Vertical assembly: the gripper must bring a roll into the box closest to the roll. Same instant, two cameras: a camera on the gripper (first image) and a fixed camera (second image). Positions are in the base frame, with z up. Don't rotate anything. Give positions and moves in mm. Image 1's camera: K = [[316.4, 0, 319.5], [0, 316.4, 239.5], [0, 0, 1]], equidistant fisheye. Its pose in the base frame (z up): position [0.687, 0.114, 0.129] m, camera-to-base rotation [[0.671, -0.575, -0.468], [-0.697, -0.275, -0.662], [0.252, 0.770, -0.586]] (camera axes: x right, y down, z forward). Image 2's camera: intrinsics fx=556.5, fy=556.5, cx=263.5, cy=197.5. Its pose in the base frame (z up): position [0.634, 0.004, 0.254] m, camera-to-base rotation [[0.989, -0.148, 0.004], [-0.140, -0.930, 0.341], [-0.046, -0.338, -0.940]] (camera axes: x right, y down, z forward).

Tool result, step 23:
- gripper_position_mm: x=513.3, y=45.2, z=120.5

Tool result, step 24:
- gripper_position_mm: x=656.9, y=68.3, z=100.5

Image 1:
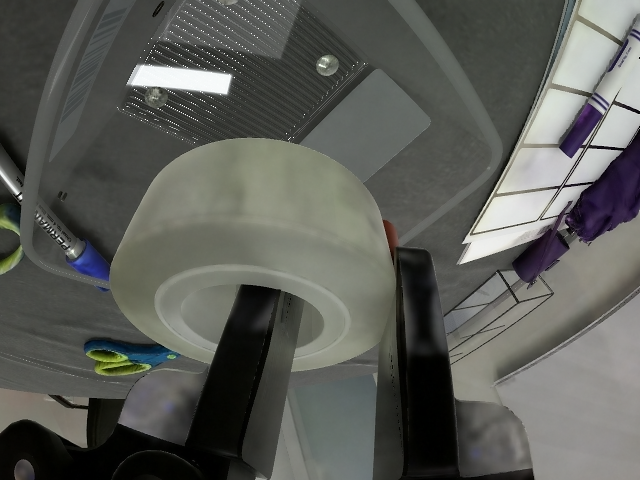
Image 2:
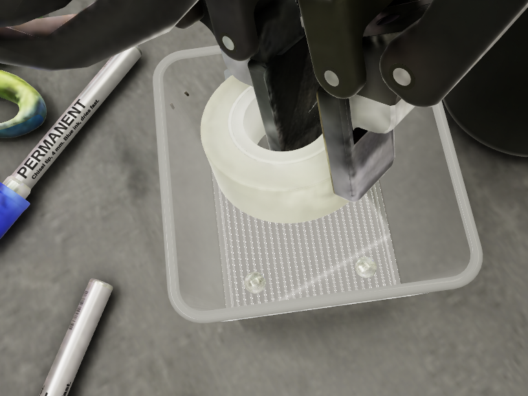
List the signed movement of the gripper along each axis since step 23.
x=143.6, y=23.1, z=-20.0

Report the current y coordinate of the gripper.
68.3 mm

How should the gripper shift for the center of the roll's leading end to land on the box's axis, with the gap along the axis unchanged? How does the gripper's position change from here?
x=3.8, y=2.2, z=0.0

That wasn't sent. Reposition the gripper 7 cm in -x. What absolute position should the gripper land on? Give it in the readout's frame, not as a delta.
x=586.9, y=68.3, z=100.5
